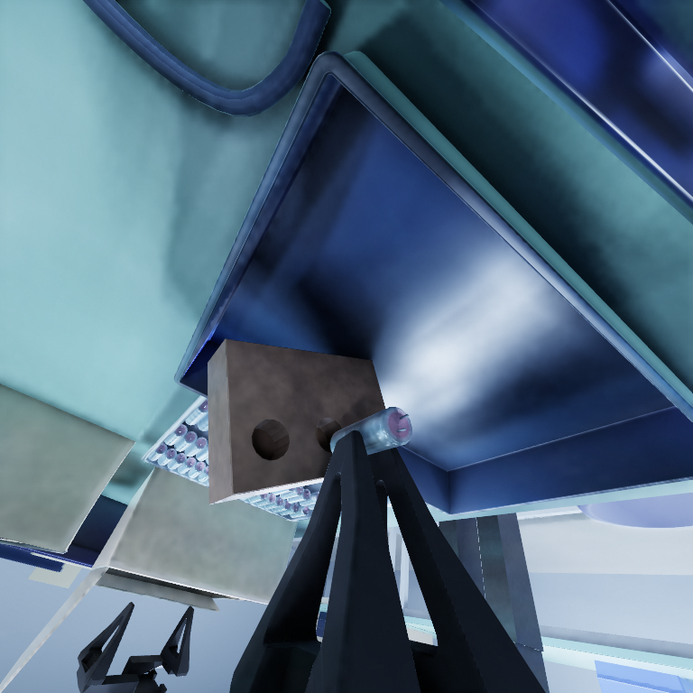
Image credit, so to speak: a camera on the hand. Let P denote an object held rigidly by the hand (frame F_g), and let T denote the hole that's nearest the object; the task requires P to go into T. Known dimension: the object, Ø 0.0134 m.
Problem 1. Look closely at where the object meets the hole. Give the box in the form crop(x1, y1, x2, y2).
crop(270, 380, 420, 530)
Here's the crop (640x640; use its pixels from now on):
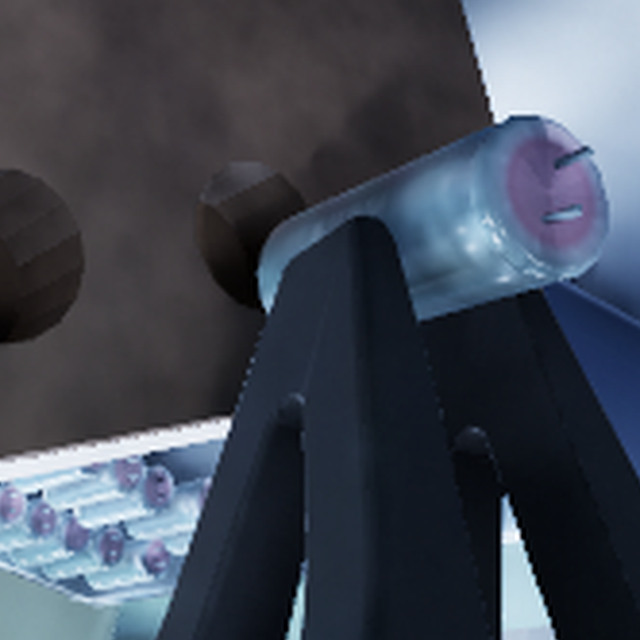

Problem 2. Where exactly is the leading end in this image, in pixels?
[310, 281]

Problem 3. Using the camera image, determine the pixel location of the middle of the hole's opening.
[258, 234]

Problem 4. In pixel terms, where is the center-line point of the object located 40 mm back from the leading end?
[547, 193]

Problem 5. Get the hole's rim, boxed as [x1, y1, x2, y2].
[197, 161, 317, 311]

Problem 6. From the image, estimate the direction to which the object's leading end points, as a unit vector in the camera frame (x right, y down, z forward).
[-0.50, 0.43, 0.75]

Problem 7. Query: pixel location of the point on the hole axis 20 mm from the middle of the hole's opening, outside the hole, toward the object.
[369, 181]

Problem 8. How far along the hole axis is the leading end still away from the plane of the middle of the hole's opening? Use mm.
10.4 mm

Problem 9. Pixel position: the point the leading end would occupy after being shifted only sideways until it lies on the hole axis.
[314, 208]

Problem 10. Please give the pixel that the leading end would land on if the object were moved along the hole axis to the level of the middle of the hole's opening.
[253, 304]

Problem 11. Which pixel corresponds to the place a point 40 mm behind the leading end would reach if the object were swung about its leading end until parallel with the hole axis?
[594, 162]

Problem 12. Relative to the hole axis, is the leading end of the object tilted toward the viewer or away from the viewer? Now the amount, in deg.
away, 10 degrees

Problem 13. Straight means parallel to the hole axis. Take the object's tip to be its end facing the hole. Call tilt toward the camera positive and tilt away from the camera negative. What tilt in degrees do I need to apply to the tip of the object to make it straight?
+10°

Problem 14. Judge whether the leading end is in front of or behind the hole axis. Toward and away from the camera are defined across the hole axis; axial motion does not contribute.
in front

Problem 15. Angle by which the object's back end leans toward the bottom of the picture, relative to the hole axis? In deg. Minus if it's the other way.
1
